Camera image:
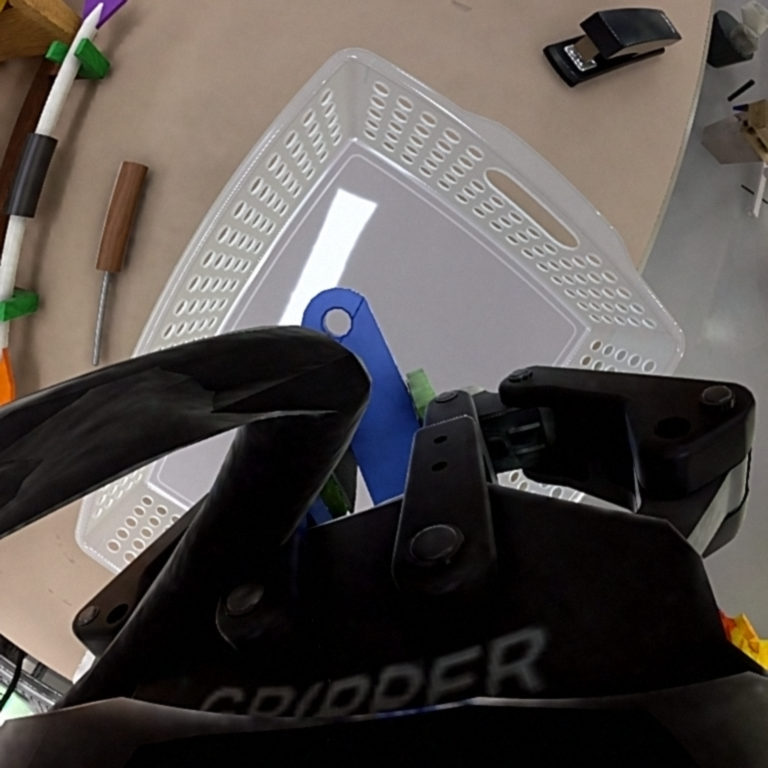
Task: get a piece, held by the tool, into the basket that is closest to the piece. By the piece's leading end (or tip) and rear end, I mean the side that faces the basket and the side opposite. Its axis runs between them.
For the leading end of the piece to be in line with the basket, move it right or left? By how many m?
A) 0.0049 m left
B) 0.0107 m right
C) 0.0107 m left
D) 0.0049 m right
C

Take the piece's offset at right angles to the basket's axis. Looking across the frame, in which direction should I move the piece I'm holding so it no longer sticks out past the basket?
To the left.

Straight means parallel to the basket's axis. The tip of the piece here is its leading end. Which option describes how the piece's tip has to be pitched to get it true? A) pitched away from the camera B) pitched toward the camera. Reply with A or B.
B

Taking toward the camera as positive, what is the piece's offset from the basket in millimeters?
19.1 mm

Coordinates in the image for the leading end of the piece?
(382, 433)

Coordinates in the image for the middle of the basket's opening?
(359, 468)

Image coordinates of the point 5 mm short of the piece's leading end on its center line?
(382, 438)

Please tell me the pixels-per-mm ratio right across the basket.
2.4

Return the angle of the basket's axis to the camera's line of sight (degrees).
27.6°

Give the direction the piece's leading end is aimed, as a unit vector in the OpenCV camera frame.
[0.00, -0.24, 0.97]

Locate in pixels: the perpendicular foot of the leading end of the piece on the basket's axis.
(359, 481)

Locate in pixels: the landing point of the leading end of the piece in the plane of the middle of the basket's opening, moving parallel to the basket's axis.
(380, 423)

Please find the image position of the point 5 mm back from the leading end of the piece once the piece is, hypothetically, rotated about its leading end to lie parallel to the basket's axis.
(383, 439)
